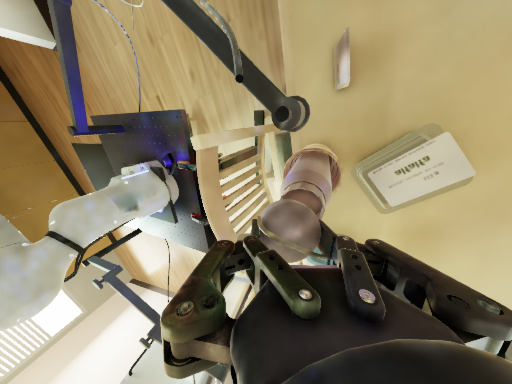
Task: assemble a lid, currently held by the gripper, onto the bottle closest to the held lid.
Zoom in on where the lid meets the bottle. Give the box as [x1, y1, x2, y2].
[210, 170, 330, 290]
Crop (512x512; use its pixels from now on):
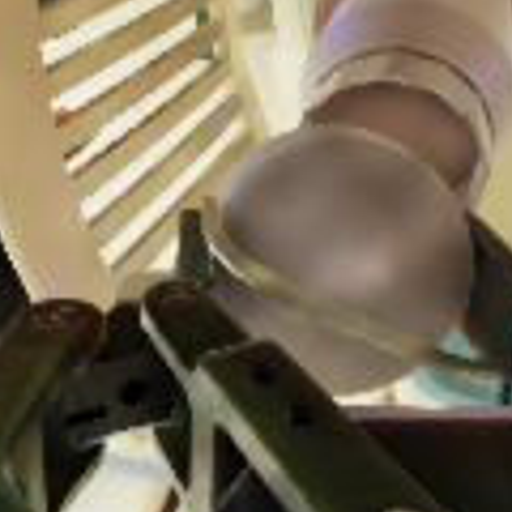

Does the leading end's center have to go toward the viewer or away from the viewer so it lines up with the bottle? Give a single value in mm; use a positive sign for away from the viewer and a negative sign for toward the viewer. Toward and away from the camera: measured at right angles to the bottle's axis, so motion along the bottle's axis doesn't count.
-7

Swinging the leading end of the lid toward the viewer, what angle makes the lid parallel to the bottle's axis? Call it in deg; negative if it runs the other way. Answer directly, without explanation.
22

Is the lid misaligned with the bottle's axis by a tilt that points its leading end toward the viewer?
No

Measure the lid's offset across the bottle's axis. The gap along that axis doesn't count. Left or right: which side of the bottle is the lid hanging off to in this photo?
left

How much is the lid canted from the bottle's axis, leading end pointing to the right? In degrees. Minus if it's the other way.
-19

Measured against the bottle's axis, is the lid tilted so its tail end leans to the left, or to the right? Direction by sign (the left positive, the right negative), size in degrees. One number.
-19

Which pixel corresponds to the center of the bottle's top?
(386, 162)

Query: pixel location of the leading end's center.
(323, 243)

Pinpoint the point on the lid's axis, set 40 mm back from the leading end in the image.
(370, 323)

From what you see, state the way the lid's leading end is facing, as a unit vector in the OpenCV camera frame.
[-0.02, -0.14, 0.99]

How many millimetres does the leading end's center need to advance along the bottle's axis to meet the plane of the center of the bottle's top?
34 mm

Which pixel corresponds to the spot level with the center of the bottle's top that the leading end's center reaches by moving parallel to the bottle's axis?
(349, 173)
